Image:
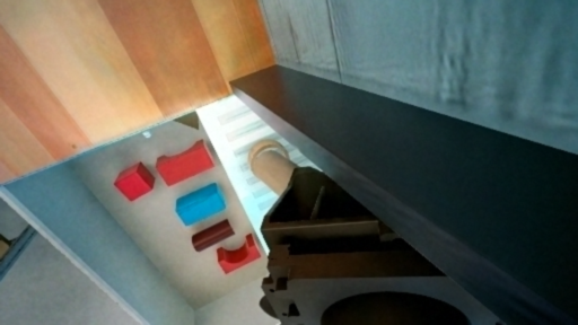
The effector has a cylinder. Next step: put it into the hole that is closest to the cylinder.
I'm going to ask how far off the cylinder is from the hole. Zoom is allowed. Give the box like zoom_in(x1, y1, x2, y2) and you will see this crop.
zoom_in(210, 100, 330, 220)
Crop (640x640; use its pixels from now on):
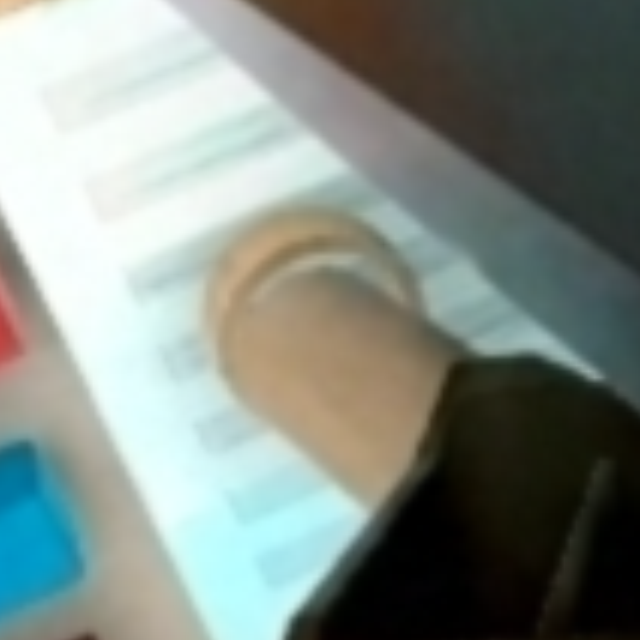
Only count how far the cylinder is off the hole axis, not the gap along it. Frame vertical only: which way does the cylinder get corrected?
Toward the bottom
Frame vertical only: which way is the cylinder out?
Toward the top
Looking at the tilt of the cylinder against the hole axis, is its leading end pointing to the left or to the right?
Left
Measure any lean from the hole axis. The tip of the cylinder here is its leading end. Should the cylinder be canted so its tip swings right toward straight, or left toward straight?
Right
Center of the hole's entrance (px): (324, 336)
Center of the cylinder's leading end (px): (312, 347)
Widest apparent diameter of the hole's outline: 176 px
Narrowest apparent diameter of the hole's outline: 153 px
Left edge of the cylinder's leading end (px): (234, 367)
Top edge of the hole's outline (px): (322, 253)
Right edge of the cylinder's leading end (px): (387, 328)
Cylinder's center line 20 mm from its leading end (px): (370, 391)
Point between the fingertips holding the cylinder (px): (520, 442)
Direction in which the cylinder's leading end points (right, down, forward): [-0.52, -0.34, 0.78]
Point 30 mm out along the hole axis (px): (372, 409)
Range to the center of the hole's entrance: 26.1 cm
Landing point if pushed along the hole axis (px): (284, 301)
